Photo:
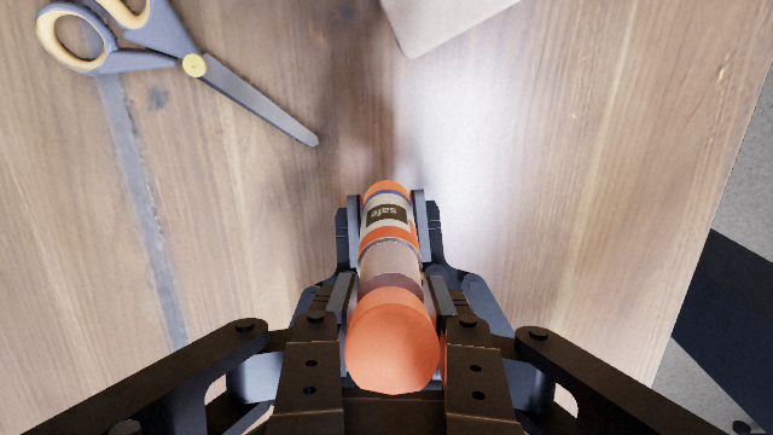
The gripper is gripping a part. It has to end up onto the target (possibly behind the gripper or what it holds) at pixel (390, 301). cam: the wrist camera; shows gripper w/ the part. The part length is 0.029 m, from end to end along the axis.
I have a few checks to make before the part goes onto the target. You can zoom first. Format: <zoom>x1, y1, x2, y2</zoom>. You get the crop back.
<zoom>290, 200, 520, 430</zoom>
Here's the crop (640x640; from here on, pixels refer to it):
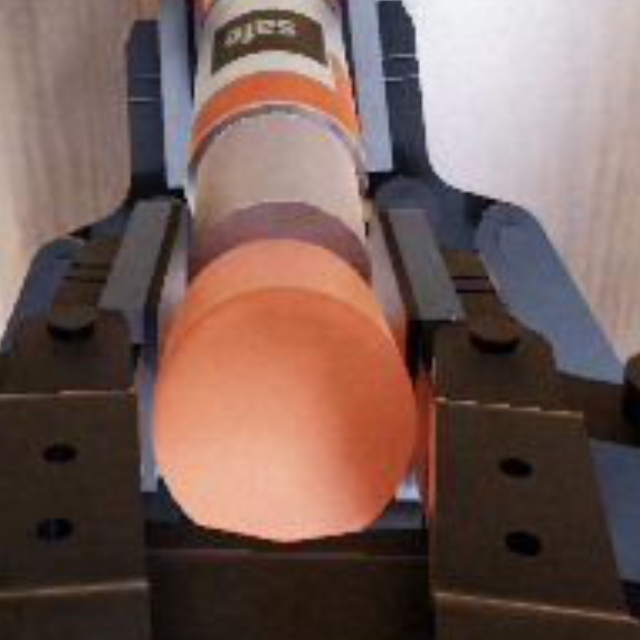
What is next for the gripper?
Swing the part's back end 24.0° farther from the camera, pivoting on its leading end. Shift the part 4.4 mm closer to the camera. Then guide it straight on.
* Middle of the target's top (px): [279, 280]
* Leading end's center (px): [278, 347]
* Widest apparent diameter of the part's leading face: 218 px
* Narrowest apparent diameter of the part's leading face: 215 px
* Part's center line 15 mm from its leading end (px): [280, 383]
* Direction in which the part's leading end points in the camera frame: [-0.01, 0.01, 1.00]
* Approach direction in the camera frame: [-0.01, -0.40, 0.92]
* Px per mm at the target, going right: 7.7
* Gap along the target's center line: 7.9 mm
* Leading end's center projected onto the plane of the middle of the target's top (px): [277, 308]
